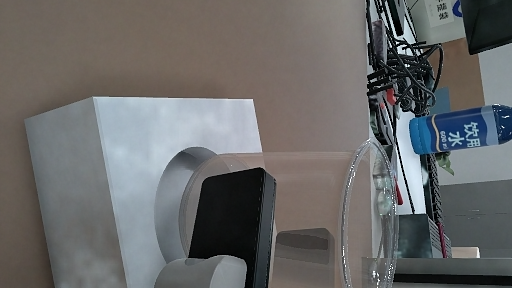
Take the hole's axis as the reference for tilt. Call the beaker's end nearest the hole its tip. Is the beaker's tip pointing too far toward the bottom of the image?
No

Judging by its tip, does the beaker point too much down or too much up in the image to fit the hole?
up

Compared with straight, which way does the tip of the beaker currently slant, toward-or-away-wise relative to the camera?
Away from the camera

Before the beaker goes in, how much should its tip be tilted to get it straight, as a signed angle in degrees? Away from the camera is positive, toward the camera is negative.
-3°

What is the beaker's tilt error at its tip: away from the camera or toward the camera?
The tip is off by 3° away from the camera.

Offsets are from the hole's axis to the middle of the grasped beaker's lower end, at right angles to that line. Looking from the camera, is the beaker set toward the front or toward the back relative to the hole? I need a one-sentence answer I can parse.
It is set toward the back.

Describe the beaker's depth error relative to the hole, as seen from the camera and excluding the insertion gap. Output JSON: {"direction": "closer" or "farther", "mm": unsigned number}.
{"direction": "farther", "mm": 3}

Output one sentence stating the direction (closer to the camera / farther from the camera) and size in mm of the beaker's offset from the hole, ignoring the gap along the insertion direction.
The beaker is 3 mm farther from the camera.
